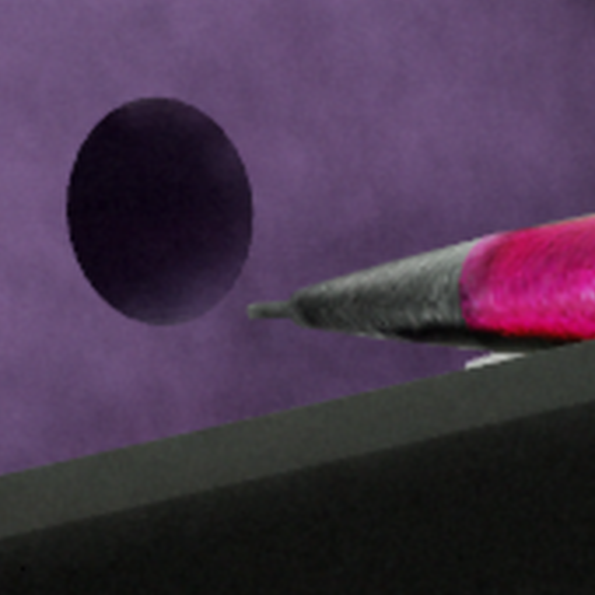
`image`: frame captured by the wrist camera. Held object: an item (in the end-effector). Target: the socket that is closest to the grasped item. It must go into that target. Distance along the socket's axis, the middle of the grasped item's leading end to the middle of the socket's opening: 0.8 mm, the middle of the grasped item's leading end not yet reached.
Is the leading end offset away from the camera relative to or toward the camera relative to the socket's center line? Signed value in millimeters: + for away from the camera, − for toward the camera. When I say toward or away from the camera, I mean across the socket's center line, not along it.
6
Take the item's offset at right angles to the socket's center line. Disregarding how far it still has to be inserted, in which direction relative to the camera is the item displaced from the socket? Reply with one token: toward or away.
away
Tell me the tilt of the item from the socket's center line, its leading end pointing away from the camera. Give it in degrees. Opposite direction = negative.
-1
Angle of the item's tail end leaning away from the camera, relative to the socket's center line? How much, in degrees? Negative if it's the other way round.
1
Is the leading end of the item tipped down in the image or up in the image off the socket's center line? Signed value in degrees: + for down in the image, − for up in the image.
1
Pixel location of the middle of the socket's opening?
(162, 211)
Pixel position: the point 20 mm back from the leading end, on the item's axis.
(489, 294)
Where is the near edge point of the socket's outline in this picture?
(66, 215)
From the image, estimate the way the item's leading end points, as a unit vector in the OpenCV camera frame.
[-0.60, 0.10, 0.79]
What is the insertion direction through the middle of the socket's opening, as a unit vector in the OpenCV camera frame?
[-0.59, 0.07, 0.81]
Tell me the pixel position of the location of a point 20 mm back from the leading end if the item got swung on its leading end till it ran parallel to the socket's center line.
(483, 304)
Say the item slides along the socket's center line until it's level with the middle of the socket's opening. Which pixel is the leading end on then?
(244, 311)
